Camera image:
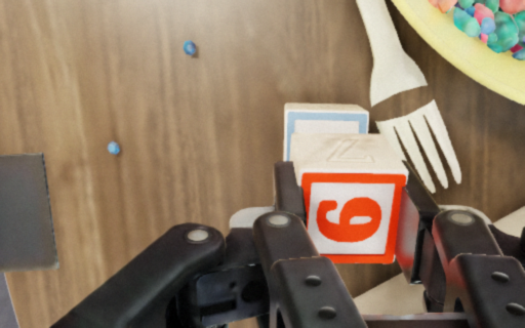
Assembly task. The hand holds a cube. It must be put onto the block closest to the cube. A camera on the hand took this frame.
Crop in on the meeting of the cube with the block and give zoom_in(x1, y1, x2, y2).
zoom_in(240, 90, 420, 270)
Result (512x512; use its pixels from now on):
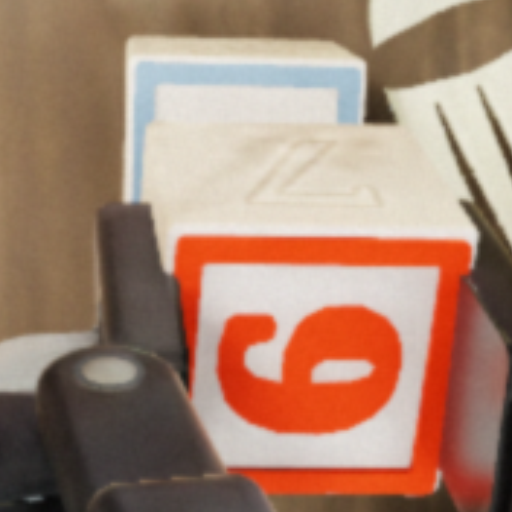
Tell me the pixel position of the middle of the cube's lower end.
[266, 242]
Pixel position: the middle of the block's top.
[244, 177]
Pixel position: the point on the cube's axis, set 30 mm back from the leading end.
[311, 370]
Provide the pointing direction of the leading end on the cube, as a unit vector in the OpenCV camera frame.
[-0.03, -0.40, 0.92]
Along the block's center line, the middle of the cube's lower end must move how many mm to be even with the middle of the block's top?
Hard to tell when looking along the axis: roughly 6 to 27 mm. A side view would help.
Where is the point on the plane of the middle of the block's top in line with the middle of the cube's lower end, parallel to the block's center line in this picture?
[253, 216]
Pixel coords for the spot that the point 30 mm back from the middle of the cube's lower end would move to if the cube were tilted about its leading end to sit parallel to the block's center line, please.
[298, 306]
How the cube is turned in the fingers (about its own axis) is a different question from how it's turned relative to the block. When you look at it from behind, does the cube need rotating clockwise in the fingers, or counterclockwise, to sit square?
counterclockwise
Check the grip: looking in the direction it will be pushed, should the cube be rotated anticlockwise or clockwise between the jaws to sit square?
It should be rotated anticlockwise between the jaws.
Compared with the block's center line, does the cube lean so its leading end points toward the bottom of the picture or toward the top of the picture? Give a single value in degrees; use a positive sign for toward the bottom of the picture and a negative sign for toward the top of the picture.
-13
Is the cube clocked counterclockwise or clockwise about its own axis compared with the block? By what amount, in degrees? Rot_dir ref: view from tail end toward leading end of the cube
clockwise, 1°
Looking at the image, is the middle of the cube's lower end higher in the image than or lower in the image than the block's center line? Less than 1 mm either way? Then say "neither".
lower
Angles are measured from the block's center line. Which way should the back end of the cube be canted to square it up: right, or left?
It should be canted left.
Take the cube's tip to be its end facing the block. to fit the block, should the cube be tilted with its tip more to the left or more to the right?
right
